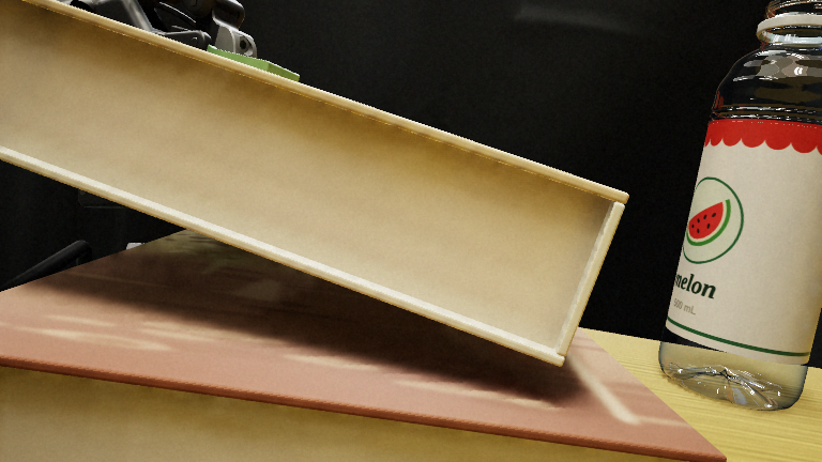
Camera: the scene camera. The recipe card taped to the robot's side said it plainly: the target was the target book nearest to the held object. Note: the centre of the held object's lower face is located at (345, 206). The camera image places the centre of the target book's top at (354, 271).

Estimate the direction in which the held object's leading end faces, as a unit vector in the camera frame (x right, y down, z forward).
[-0.32, 0.94, 0.15]
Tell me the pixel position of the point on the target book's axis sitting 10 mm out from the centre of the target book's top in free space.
(357, 248)
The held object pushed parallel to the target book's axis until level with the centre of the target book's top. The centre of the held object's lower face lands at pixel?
(336, 264)
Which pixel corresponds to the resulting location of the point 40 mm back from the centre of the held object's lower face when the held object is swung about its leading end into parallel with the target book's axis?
(359, 113)
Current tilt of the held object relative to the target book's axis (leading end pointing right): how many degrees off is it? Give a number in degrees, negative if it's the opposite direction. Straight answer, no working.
-9
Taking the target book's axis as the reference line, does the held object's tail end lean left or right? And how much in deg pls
right, 9 degrees
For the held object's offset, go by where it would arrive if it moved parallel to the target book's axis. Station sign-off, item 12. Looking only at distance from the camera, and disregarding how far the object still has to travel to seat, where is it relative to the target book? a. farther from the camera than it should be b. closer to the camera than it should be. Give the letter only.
a
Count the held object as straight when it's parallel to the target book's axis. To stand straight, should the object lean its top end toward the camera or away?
away
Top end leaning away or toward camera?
toward
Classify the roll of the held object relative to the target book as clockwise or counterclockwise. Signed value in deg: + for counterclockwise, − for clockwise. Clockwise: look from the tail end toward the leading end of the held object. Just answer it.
-10
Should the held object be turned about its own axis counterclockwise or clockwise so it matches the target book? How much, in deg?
counterclockwise, 10 degrees
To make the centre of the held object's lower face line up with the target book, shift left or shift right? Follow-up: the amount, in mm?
right, 8 mm
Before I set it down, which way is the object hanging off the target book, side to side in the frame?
Left
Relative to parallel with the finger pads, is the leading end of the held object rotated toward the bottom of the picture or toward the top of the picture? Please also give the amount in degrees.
down, 88 degrees
